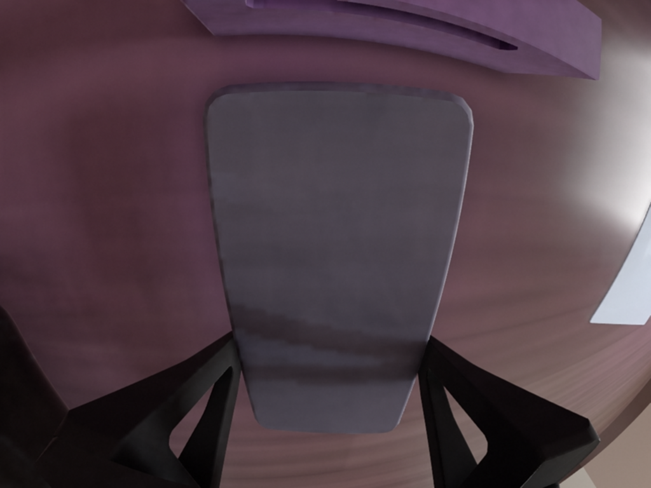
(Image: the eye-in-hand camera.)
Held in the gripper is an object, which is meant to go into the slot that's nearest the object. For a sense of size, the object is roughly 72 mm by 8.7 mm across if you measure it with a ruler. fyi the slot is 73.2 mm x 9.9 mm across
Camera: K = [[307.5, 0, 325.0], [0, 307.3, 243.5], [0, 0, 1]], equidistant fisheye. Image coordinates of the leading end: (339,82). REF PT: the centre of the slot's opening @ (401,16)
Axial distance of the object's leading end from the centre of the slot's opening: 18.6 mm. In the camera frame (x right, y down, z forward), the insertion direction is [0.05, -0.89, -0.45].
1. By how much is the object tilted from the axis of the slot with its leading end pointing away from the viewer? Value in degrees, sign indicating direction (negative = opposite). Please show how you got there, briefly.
Leading end at (339,82)
50 mm back along its center line: (334,257)
If it were straight, that would be at (329,257)
The difference has a component of 0.3 px away from the viewer
At about 1.65 px/mm, that's 0.3 / 1.65 = 0.2 mm
Its rear end leans asin(0.2 / 50) = 0° that way
Answer: 0
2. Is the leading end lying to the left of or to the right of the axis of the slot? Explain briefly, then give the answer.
Leading end at (339,82), slot at (401,16)
Gap along the axis ≈ 18.6 mm
Pushed straight in, it lands at (343,13)
Its miss has a component of 57.6 px to the left
Scale that way ≈ 4.1 px/mm
Offset = 57.6 / 4.1 = 14.0 mm
Answer: Left
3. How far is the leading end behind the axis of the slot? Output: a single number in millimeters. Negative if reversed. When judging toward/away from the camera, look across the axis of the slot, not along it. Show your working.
Leading end at (339,82), slot at (401,16)
Gap along the axis ≈ 18.6 mm
Pushed straight in, it lands at (343,13)
Its miss has a component of 1.5 px away from the viewer
Scale that way ≈ 1.04 px/mm
Offset = 1.5 / 1.04 = 1.4 mm
Answer: 1.4
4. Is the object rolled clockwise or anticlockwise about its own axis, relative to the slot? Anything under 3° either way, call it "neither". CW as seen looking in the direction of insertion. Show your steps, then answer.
Across its leading end, its midline runs from (216,86) to (462,94)
Matched to the slot, that would run from (208,85) to (451,93)
So it's rolled about 12° anticlockwise
Answer: Anticlockwise
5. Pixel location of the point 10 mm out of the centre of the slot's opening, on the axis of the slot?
(398,53)
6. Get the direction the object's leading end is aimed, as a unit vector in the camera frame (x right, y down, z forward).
[0.02, -0.89, -0.45]
